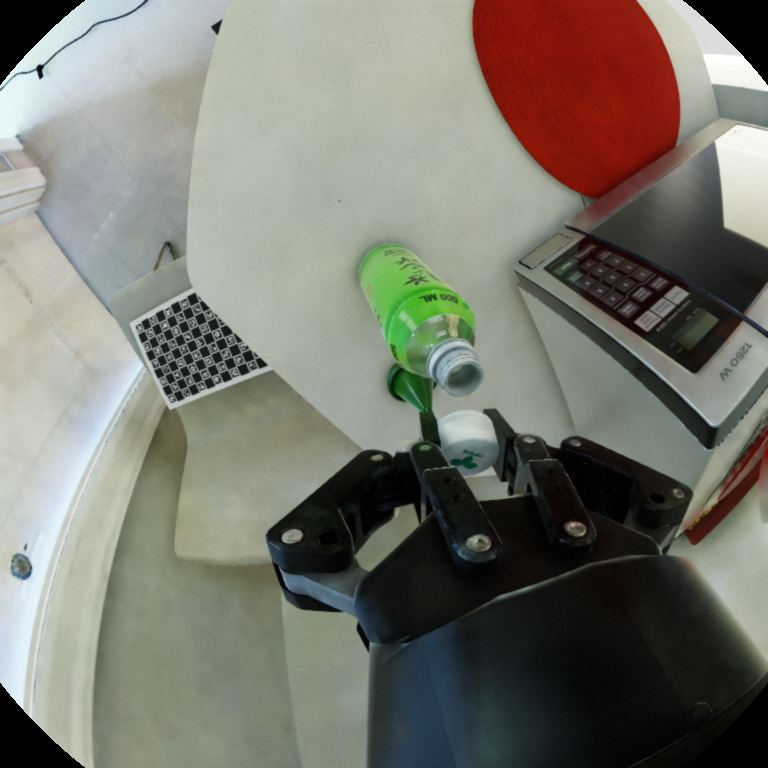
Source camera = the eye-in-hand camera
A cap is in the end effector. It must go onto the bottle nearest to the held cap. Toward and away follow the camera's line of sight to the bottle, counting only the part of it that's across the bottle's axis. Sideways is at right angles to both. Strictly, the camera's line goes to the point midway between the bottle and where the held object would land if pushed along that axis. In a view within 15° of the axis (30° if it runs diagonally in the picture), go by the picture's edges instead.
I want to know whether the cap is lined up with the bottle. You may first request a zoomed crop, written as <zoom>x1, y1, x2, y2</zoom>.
<zoom>350, 330, 520, 500</zoom>
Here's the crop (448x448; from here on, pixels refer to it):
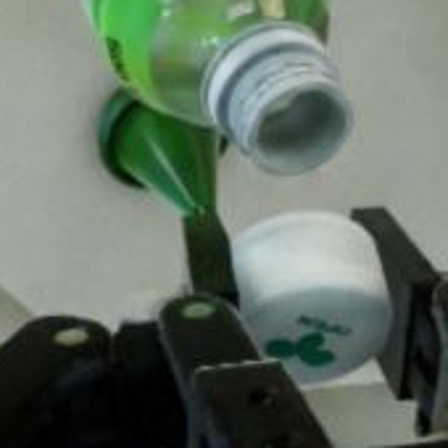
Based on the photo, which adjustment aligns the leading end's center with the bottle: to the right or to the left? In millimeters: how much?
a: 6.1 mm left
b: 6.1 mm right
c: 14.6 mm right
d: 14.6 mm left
c
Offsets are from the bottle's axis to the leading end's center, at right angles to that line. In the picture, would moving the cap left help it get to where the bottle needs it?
No
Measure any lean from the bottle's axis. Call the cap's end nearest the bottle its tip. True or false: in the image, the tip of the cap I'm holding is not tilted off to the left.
True
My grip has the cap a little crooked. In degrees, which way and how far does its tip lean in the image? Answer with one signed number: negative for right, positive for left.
-13°
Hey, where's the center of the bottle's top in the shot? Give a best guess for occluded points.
(301, 131)
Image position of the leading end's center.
(296, 265)
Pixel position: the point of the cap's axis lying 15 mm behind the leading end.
(309, 330)
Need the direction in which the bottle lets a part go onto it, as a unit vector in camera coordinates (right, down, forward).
[-0.20, -0.58, 0.79]
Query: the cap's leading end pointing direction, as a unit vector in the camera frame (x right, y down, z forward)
[0.01, -0.64, 0.76]
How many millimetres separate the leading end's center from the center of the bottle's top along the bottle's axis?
37.0 mm
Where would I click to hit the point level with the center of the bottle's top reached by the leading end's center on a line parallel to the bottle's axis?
(231, 146)
